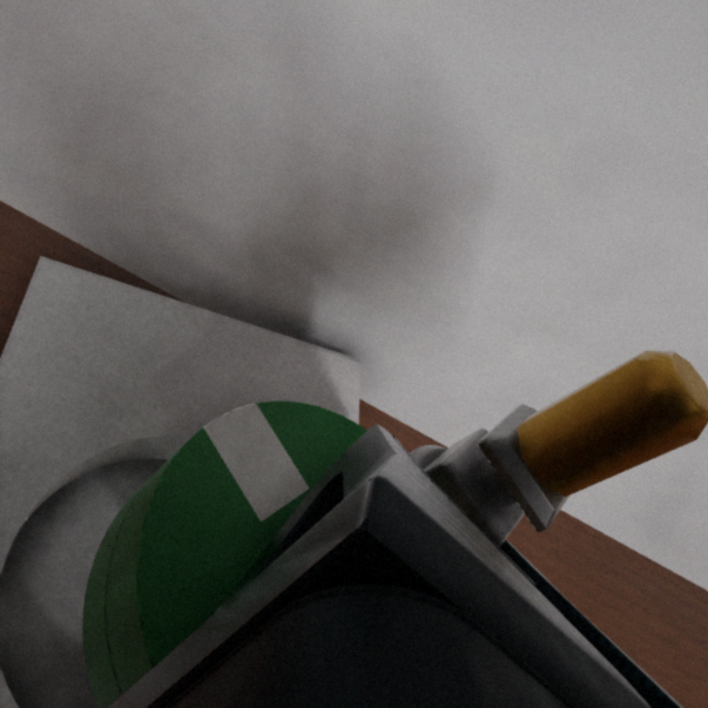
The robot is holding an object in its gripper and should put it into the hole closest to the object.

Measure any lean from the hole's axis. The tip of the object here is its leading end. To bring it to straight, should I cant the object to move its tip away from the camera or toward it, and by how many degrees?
Tip away from the camera, 7°

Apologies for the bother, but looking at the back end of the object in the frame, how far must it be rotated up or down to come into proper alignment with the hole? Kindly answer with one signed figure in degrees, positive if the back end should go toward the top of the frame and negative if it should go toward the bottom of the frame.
-6°

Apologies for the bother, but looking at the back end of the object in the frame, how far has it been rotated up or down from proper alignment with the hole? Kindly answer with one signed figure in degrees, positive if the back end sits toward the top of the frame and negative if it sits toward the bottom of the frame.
+6°

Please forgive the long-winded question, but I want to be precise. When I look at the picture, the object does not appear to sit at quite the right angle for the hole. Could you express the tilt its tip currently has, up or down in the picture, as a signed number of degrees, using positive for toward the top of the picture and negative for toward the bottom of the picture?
-6°

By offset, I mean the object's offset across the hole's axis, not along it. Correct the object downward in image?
No

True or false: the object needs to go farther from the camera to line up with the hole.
False
